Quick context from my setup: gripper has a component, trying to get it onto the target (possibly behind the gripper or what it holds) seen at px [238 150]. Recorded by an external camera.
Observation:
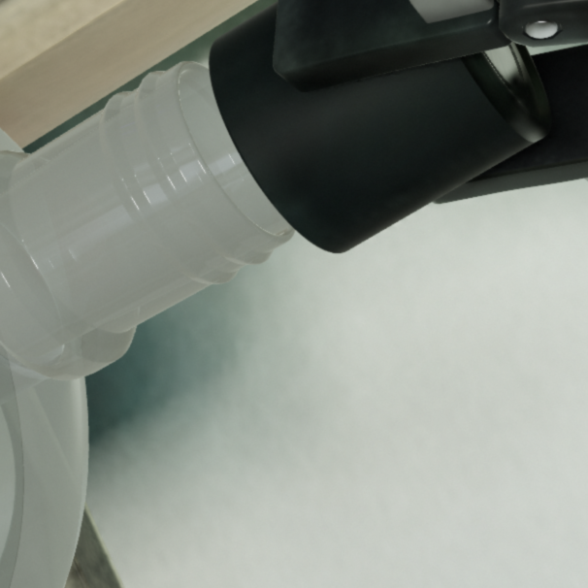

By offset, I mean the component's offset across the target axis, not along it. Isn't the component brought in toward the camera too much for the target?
No
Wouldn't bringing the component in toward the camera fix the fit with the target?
Yes
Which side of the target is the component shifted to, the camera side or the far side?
The far side, 1.9 mm.
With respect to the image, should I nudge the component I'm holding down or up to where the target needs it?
up
